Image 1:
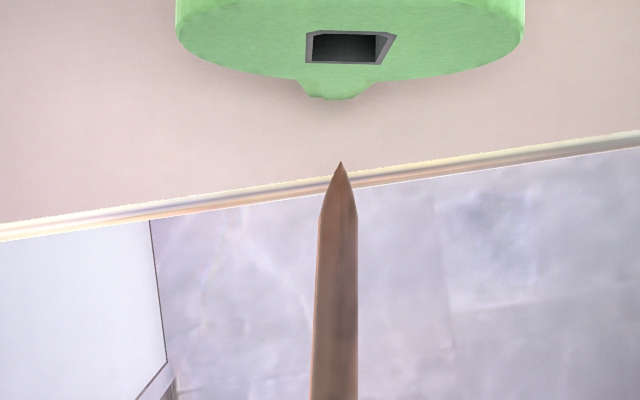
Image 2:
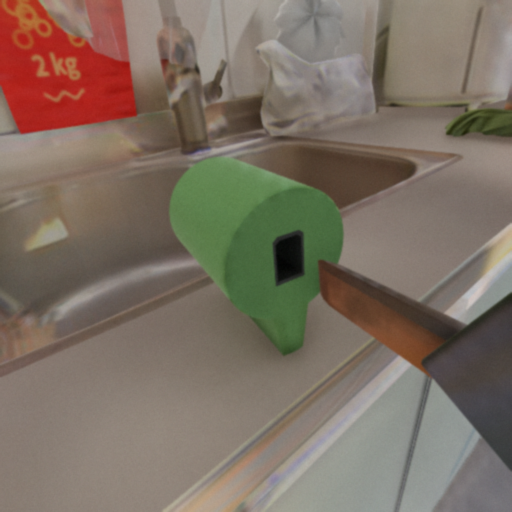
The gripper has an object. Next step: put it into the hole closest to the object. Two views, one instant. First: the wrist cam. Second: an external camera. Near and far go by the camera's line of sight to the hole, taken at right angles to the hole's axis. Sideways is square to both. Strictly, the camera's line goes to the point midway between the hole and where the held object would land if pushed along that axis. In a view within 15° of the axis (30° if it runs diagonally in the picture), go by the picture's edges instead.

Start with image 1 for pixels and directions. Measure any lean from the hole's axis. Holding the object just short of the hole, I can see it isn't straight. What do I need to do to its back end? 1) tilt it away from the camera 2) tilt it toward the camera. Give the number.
1

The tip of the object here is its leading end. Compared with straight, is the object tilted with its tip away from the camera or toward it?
It's tilted with its tip away from the camera.

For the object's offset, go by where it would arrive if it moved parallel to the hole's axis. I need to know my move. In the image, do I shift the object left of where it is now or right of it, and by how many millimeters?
Right of it, 1.0 mm

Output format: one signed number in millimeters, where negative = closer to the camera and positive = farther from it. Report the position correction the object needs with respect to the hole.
2.7

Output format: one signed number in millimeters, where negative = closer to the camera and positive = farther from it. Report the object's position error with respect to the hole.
-2.7

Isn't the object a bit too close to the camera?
Yes
